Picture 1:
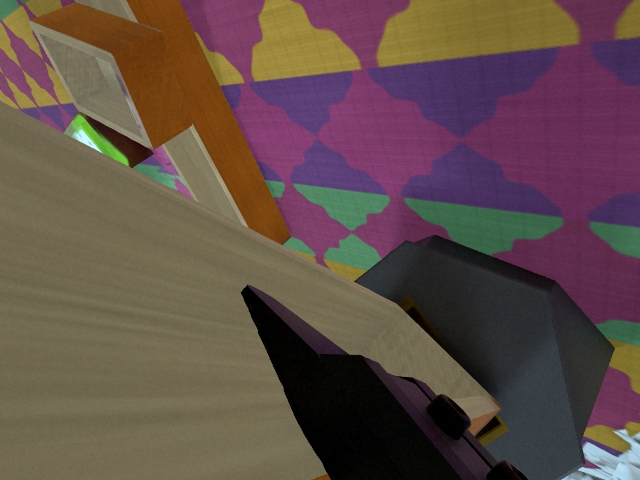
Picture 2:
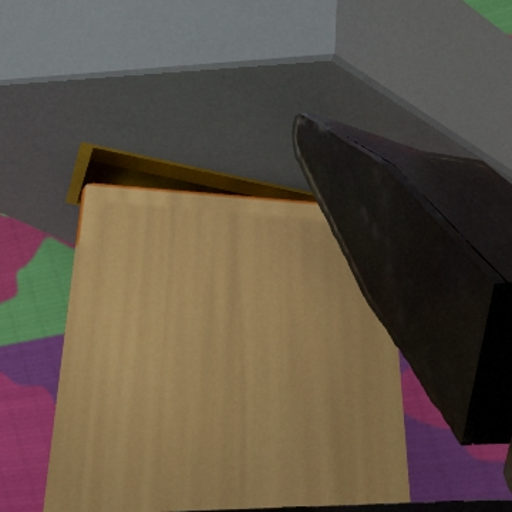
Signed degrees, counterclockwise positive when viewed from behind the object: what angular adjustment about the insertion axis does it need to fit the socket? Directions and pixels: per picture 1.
-10
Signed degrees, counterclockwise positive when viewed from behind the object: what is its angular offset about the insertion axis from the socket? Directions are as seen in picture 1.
+10
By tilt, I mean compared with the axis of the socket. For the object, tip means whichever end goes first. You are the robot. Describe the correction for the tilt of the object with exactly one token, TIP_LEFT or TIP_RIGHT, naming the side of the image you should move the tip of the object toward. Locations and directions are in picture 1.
TIP_LEFT
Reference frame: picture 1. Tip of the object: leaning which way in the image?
Right
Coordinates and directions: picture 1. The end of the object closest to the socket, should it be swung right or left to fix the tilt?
It should be swung left.
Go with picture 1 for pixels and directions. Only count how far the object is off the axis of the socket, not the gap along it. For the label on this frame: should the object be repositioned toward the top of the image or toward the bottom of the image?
Bottom
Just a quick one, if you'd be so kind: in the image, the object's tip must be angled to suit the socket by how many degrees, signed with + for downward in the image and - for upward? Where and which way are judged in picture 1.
-3°
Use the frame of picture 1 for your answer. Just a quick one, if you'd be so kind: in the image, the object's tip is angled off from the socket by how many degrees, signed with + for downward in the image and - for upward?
+3°
